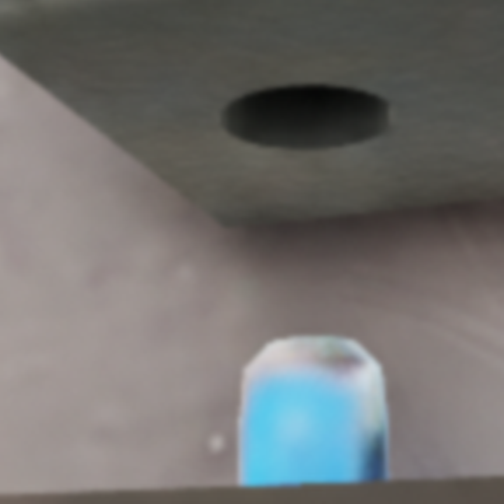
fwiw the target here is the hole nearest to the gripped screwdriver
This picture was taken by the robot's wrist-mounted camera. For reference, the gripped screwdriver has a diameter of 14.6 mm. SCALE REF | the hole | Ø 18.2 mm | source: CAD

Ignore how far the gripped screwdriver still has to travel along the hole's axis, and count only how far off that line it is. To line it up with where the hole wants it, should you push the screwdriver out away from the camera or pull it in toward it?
Push out
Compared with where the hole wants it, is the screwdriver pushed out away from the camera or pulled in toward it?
Pulled in
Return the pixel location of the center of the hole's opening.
(307, 119)
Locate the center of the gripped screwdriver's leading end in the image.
(312, 340)
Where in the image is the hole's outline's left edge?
(218, 120)
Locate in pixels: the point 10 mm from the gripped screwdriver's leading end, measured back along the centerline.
(313, 440)
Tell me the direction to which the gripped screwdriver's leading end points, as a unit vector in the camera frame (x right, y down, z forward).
[0.00, -0.99, 0.16]
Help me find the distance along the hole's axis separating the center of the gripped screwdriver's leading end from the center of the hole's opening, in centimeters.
2.39
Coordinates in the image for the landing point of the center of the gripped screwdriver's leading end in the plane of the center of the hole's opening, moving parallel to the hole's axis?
(310, 111)
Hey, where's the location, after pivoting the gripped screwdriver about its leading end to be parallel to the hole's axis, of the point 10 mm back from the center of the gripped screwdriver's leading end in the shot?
(313, 439)
